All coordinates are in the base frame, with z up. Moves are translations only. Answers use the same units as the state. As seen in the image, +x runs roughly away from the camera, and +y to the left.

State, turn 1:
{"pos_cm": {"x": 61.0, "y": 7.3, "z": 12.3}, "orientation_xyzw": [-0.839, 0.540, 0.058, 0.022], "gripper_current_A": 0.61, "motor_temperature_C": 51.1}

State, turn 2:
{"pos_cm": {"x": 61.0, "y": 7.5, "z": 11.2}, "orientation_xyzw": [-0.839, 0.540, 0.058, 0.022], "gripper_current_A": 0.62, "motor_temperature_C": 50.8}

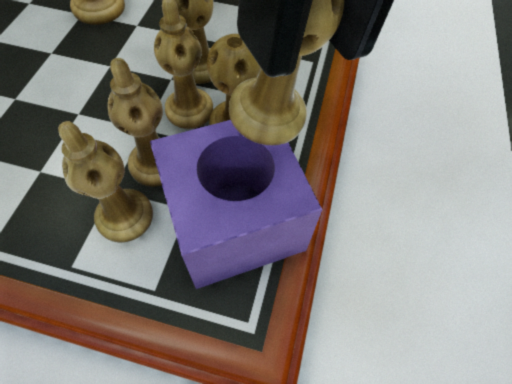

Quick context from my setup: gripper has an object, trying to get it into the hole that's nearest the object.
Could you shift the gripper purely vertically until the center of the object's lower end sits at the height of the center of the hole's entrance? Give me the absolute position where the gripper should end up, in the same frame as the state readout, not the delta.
{"x": 61.0, "y": 7.5, "z": 9.3}

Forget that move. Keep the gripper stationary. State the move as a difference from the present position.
{"x": 0.0, "y": 0.0, "z": 0.0}

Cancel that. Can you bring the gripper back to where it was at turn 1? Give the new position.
{"x": 61.0, "y": 7.3, "z": 12.3}
